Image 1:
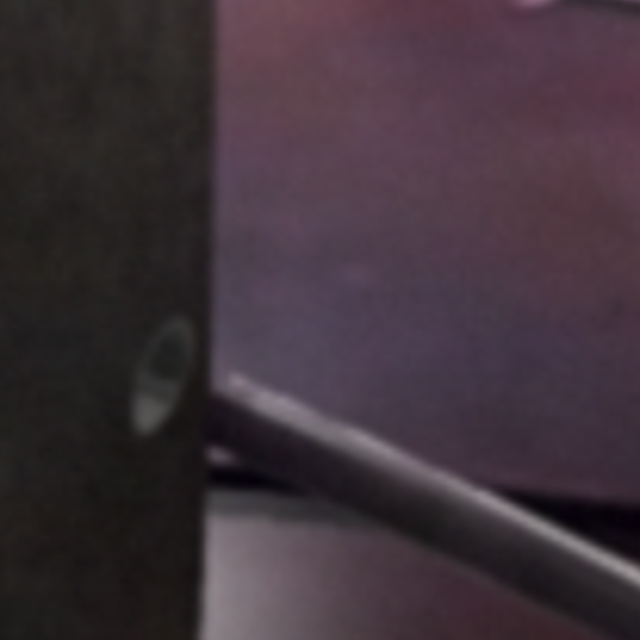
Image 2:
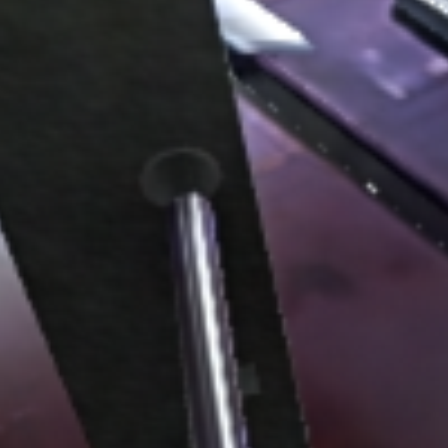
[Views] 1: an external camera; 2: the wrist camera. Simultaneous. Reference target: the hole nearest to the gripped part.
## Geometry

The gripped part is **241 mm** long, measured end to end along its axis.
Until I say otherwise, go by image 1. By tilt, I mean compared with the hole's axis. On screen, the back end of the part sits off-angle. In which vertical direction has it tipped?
Down
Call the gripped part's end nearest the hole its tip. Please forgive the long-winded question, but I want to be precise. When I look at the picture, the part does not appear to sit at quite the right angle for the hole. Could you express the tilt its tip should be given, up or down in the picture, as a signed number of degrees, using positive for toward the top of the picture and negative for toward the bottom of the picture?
-4°
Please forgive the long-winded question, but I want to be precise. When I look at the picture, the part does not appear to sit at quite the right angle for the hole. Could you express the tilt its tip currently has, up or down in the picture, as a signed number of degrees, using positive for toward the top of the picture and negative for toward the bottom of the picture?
+4°
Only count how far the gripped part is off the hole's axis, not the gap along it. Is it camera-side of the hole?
No.
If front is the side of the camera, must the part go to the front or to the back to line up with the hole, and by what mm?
To the front, 1.5 mm.
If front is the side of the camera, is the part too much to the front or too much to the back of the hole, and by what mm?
Too much to the back, 1.5 mm.
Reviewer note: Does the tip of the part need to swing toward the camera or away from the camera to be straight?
The tip needs to swing 2° away from the camera.
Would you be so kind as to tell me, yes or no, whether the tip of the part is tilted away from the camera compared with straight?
No
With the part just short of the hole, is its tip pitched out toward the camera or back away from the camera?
Out toward the camera
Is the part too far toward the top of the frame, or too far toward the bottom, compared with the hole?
Too far toward the bottom
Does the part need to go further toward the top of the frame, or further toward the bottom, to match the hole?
Further toward the top
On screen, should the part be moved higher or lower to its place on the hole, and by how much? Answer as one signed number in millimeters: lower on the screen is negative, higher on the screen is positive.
+1.4 mm
